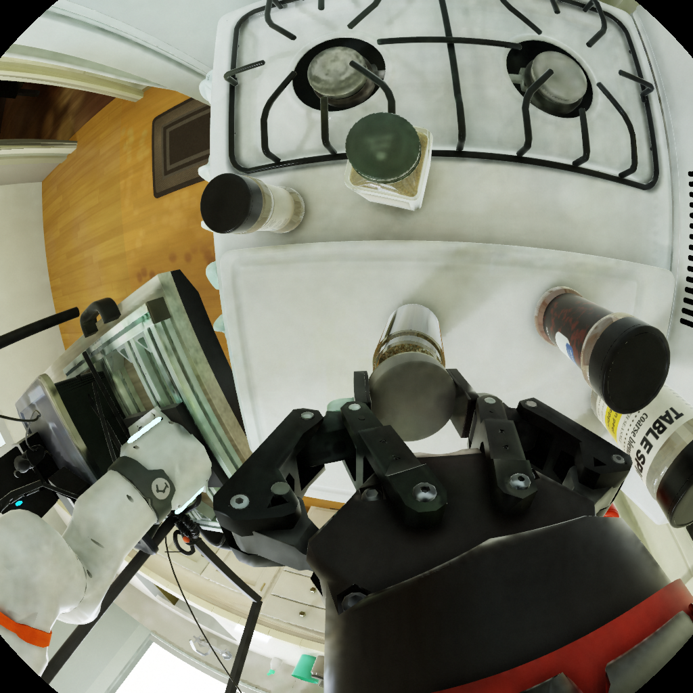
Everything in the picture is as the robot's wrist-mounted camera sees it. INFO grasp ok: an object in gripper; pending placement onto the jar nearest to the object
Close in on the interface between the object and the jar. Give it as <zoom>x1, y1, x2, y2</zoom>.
<zoom>310, 310, 470, 470</zoom>
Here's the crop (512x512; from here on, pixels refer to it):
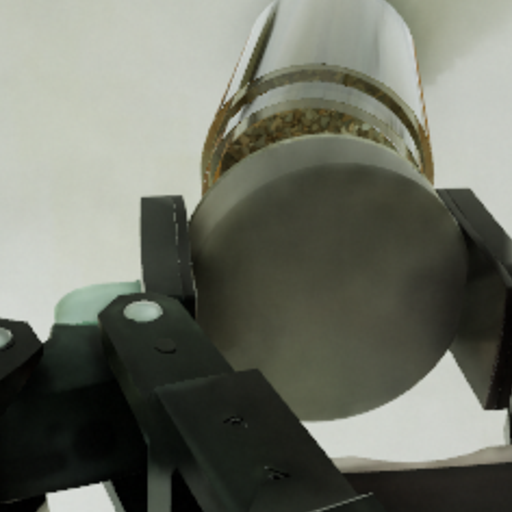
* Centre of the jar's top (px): (312, 206)
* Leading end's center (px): (316, 264)
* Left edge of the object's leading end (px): (177, 261)
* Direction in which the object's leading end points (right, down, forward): [0.00, -0.31, 0.95]
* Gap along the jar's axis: 13.0 mm
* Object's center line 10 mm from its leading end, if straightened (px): (312, 295)
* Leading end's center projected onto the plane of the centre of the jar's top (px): (320, 229)
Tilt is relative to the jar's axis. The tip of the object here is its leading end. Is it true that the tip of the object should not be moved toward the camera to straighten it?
No
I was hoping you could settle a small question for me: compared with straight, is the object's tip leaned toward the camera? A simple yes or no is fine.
No
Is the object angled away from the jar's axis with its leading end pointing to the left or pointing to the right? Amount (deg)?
Left, 14°
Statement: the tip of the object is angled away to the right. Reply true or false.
false
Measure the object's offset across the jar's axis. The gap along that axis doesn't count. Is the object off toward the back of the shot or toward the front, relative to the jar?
Toward the back
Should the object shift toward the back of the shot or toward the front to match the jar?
Toward the front
